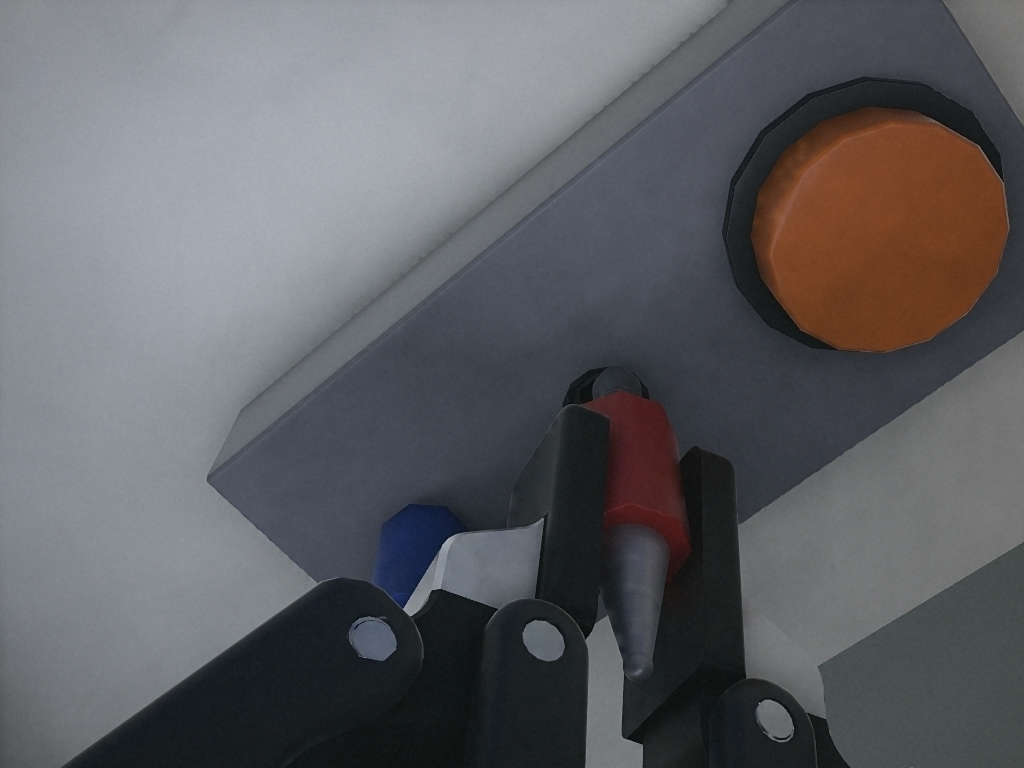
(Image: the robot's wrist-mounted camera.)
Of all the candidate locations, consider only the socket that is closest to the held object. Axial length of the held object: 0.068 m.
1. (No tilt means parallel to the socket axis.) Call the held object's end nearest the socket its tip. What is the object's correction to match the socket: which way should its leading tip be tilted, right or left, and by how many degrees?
Left, 5 degrees

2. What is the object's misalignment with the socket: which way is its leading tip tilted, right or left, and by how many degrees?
Right, 5 degrees

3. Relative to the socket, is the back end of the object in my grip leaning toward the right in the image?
No

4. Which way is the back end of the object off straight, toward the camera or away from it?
Away from the camera, by 7°.

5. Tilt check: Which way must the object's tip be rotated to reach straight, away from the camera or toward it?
The tip must be rotated 7° away from the camera.

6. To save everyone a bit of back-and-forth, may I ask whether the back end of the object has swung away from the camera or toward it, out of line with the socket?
Away

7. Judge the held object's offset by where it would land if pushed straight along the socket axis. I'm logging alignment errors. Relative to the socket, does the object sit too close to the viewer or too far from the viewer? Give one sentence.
It sits too close to the viewer.

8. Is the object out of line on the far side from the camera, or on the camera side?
On the camera side, 6 mm.

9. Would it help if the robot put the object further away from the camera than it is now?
Yes

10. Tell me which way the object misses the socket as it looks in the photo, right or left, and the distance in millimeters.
Right, 3 millimeters

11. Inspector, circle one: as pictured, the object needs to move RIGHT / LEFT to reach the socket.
Left

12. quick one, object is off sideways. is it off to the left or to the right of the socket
to the right
